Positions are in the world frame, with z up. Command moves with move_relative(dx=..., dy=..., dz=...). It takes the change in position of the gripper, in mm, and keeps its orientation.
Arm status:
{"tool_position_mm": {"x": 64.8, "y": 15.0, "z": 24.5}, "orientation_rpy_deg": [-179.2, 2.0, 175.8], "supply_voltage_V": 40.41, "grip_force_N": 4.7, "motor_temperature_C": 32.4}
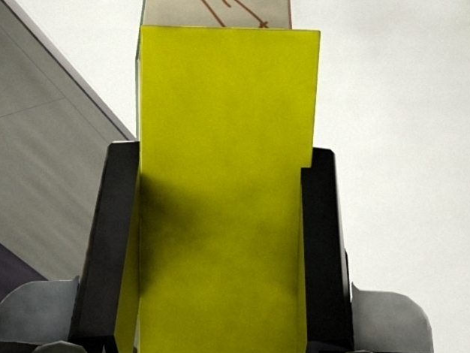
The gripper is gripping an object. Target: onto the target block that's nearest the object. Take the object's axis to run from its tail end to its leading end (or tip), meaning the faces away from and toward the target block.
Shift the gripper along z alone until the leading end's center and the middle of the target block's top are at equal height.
move_relative(dx=0.0, dy=0.0, dz=-12.6)

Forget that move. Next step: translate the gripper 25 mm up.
move_relative(dx=0.0, dy=0.0, dz=25.0)
